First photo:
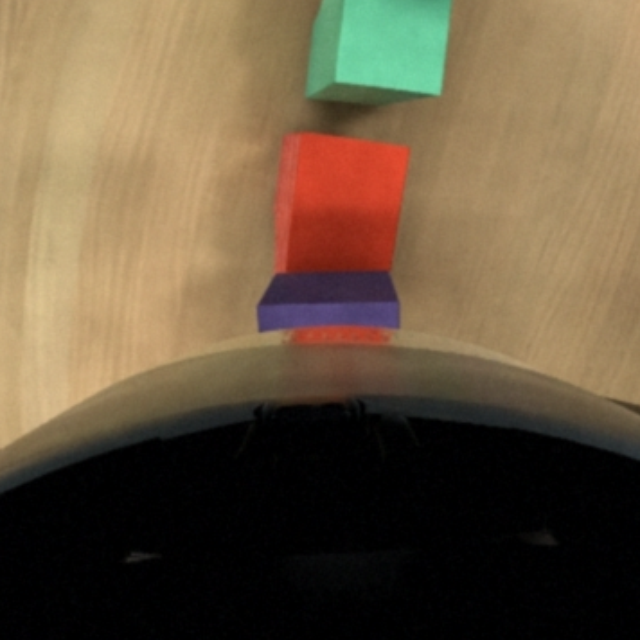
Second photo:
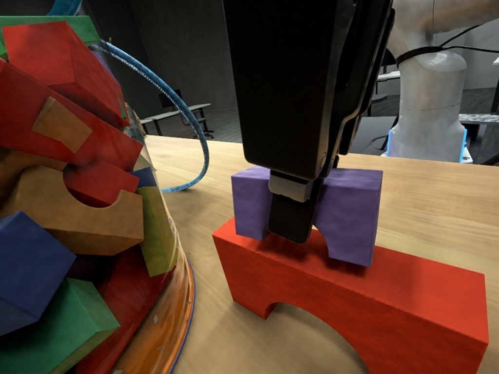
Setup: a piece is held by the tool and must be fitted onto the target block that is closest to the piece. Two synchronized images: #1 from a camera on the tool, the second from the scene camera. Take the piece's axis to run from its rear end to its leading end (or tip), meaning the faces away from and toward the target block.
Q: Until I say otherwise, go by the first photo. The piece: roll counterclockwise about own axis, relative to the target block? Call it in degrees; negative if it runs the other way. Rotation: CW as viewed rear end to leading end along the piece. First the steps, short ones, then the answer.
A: Across its leading end, its midline runs from [281, 380] to [389, 377]
Matched to the target block, that would run from [281, 372] to [388, 384]
So it's rolled about 9° counterclockwise
Final answer: 9
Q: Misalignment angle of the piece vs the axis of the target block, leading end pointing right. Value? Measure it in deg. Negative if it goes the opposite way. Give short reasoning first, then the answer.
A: Leading end at [335, 378]
10 mm back along its center line: [335, 391]
If it were straight, that would be at [341, 391]
The difference has a component of 5.4 px left
At about 3.08 px/mm, that's 5.4 / 3.08 = 1.8 mm
Its rear end leans asin(1.8 / 10) = 10° that way, so its leading end points right
Final answer: 10
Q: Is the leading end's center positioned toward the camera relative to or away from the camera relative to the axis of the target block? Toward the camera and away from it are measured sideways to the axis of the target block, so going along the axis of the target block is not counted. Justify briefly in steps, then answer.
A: The first photo: leading end at [335, 378], target block at [329, 352]
The second photo: leading end at [303, 233], target block at [314, 249]
Let g be the gap along the axis, d the offset away from the first photo's camera, and s the offset to the right in the first photo
s ≈ -1.7 mm
In the first photo it looks 8.9 mm out along the axis: 0.41 g + 0.91 d + 0.01 s = 8.9
In the second photo it looks 8.9 mm out along the axis: 0.75 g - 0.66 s = 8.9
Solving: g = 10.4 mm, d = 5.1 mm
Final answer: Away
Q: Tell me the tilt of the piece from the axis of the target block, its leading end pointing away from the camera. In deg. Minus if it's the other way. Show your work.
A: Leading end at [335, 378]
10 mm back along its center line: [335, 391]
If it were straight, that would be at [341, 391]
The difference has a component of 2.7 px toward the camera
At about 2.72 px/mm, that's 2.7 / 2.72 = 1.0 mm
Its rear end leans asin(1.0 / 10) = 6° that way, so its leading end points away from the camera
Final answer: 6
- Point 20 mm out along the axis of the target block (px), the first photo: [340, 376]
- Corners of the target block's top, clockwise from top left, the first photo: [301, 130], [412, 146], [355, 517], [267, 519]
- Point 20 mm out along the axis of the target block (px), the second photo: [311, 221]
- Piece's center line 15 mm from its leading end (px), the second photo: [304, 210]
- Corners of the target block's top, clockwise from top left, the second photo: [210, 234], [241, 209], [485, 273], [490, 345]
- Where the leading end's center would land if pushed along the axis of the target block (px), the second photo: [305, 247]
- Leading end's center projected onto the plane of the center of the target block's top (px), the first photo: [330, 366]
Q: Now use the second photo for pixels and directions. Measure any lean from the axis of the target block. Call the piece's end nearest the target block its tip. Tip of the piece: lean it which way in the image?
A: Right
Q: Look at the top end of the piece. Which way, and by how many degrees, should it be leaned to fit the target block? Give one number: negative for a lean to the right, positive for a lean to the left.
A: +6°
